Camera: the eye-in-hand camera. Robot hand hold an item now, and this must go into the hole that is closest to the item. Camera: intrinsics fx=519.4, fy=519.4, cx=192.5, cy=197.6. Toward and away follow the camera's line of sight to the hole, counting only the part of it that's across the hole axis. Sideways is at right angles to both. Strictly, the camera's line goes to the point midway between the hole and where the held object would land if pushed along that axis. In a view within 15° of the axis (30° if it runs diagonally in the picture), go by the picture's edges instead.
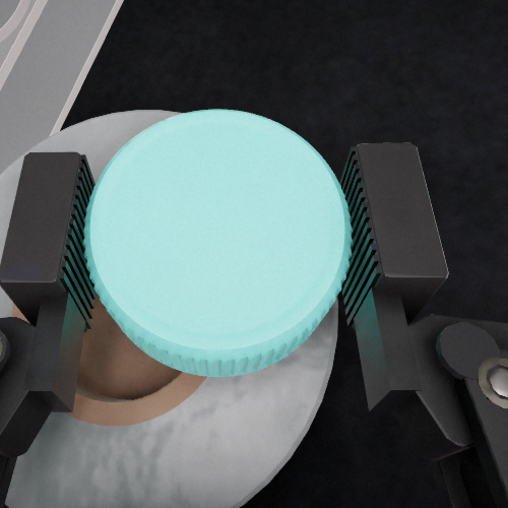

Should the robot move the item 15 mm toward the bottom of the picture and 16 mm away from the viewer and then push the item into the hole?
No. Tilt the item's back end 9 degrees toward the bottom of the picture and 6 degrees away from the viewer, pivoting on its leading end. Then make that move, and guide it straight in.
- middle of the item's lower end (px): (216, 252)
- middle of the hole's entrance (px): (117, 299)
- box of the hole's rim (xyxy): [30, 208, 211, 401]
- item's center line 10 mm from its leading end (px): (216, 229)
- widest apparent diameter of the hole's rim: 196 px
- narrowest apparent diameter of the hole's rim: 177 px
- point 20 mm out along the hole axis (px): (69, 282)
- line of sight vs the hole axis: 22 degrees
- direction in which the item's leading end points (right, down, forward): [0.05, 0.39, 0.92]
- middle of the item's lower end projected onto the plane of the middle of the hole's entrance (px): (234, 273)
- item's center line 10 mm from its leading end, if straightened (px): (202, 236)
